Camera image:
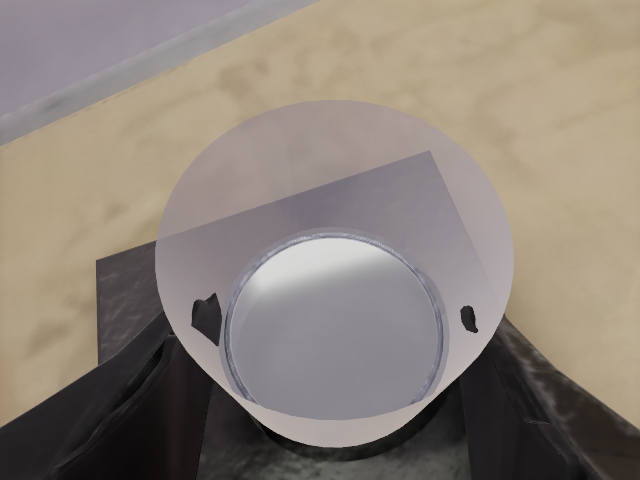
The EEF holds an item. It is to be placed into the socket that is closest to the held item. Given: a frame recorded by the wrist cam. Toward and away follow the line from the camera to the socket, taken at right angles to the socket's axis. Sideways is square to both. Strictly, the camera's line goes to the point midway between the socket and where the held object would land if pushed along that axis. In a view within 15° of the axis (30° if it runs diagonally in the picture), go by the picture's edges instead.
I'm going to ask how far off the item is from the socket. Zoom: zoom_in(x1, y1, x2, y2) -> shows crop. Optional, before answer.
zoom_in(150, 110, 520, 480)
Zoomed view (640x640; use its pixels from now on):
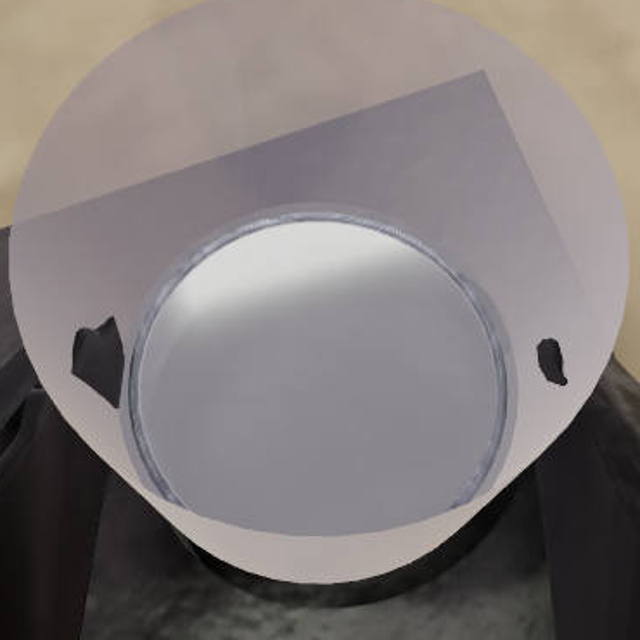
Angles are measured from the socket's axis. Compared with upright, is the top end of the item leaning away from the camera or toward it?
toward
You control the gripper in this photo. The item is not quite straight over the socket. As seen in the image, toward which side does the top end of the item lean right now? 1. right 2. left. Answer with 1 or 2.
1
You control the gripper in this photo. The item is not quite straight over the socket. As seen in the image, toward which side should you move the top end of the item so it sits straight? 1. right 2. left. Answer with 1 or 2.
2
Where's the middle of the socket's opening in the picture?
(334, 408)
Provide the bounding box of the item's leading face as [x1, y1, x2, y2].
[119, 207, 515, 585]
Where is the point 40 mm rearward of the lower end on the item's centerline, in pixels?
(317, 249)
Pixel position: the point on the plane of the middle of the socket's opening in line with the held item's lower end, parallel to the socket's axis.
(332, 412)
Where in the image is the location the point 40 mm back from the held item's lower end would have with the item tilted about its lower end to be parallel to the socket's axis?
(238, 215)
